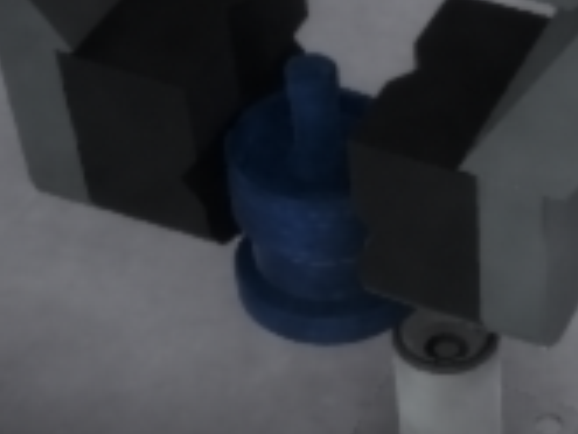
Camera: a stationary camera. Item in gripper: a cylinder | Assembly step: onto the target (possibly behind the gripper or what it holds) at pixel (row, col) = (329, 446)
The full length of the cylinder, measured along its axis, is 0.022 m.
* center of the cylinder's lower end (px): (332, 283)
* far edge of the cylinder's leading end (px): (329, 219)
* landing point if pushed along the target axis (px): (333, 284)
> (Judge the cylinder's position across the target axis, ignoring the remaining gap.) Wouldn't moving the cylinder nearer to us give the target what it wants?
Yes
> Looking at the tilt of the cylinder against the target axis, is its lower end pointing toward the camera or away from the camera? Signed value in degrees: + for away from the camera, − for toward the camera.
0.2
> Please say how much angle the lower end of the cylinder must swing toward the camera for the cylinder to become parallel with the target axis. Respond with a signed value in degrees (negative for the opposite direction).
0.2
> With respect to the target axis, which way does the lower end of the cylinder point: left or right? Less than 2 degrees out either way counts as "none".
none
